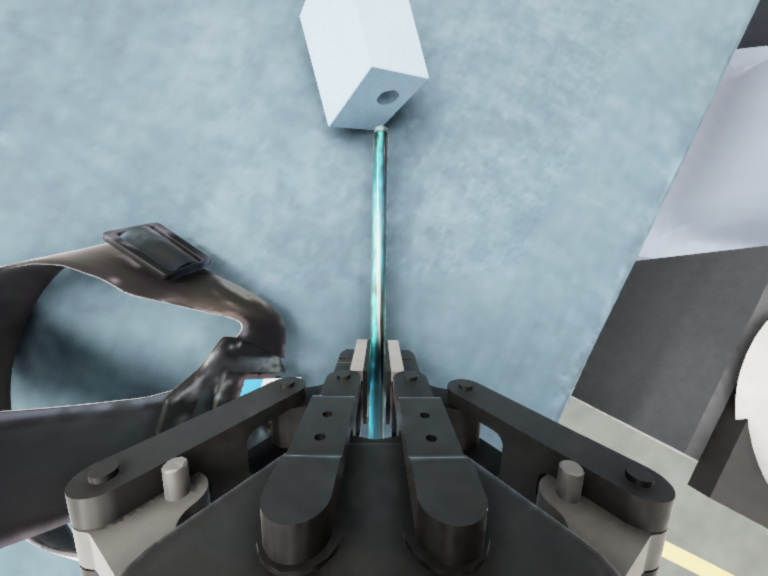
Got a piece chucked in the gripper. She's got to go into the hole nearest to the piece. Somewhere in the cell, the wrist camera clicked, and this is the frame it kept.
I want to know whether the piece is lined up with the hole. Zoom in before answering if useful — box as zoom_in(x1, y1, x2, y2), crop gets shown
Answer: zoom_in(310, 80, 430, 200)
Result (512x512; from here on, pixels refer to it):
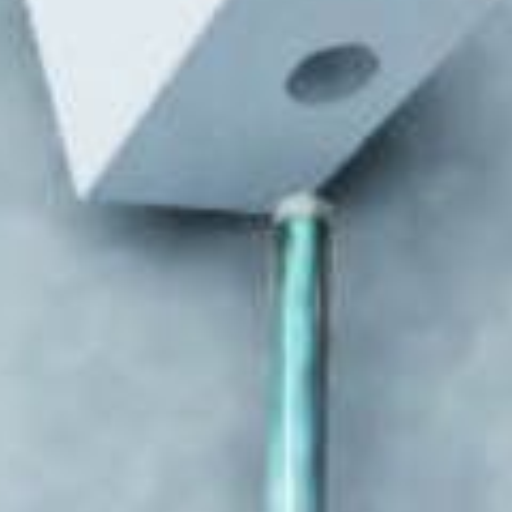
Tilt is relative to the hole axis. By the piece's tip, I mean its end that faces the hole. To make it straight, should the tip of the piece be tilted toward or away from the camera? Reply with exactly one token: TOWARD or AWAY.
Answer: TOWARD
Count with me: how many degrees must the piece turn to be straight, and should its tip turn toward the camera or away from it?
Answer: 3 degrees, toward the camera.
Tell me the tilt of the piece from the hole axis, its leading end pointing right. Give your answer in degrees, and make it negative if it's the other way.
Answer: 15
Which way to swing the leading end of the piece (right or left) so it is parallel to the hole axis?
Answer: Left
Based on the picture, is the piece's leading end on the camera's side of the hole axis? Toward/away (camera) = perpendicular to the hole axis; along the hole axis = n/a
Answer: No
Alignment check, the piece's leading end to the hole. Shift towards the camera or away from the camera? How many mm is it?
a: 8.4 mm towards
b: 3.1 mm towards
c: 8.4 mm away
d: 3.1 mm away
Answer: a
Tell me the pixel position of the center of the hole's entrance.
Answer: [332, 75]
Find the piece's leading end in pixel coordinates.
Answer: [303, 205]
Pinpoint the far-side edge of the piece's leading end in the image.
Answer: [307, 219]
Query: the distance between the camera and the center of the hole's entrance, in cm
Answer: 17.5 cm
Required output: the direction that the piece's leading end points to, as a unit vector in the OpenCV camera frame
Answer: [0.02, -1.00, 0.01]
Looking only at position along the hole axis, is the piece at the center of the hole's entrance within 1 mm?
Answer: No
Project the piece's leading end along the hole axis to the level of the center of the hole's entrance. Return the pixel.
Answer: [285, 134]
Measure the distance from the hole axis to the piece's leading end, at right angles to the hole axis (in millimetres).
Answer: 10.7 mm
